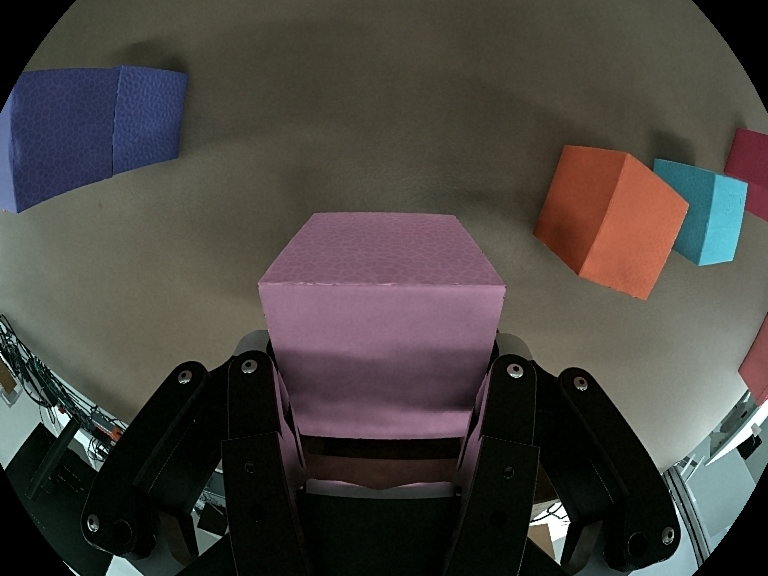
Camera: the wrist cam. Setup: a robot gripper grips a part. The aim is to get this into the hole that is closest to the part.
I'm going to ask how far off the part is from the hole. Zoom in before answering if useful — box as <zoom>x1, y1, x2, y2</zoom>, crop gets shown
<zoom>260, 220, 590, 550</zoom>
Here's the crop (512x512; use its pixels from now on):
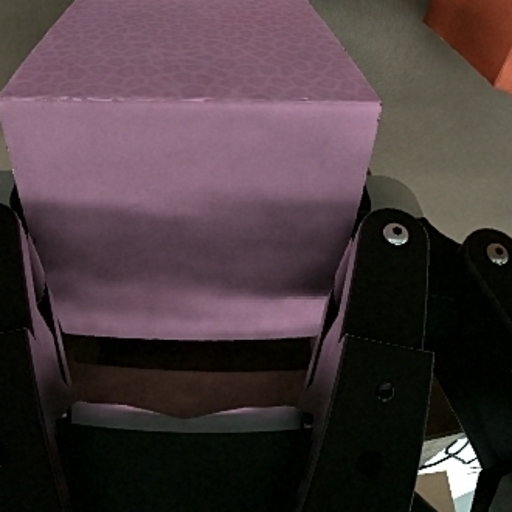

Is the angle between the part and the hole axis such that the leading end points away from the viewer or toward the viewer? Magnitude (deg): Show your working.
If it were straight, the part would be seen about 42° from end-on
It's seen about 41° from end-on
Its back end leans 42 - 41 = 1° toward the viewer, so its leading end points away from the viewer
So: away, 1°

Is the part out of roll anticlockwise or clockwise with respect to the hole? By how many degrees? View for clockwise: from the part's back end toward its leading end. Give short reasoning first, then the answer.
Across its leading end, its midline runs from (84, 245) to (299, 248)
Matched to the hole, that would run from (84, 242) to (299, 251)
So it's rolled about 2° anticlockwise
So: anticlockwise, 2°

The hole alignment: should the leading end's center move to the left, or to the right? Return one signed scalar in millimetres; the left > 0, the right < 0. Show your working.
Leading end at (191, 249), hole at (208, 272)
Gap along the axis ≈ 2.5 mm
Pushed straight in, it lands at (191, 255)
Its miss has a component of 16.9 px to the left
Scale that way ≈ 3.67 px/mm
Offset = 16.9 / 3.67 = 4.6 mm
So: -4.6

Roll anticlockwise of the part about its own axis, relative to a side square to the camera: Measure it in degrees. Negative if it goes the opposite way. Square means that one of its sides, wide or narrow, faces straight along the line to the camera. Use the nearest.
0

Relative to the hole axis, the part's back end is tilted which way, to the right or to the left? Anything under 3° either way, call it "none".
none

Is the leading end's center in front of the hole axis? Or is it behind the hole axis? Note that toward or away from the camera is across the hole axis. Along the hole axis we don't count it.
behind

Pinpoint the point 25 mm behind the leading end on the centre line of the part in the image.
(192, 180)

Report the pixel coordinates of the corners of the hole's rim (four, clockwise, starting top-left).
(115, 195), (304, 198), (338, 368), (72, 361)

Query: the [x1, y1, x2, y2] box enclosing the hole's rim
[72, 195, 338, 368]

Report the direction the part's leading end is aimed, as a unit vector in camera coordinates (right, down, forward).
[-0.01, 0.86, 0.51]

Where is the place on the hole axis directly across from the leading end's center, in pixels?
(208, 266)
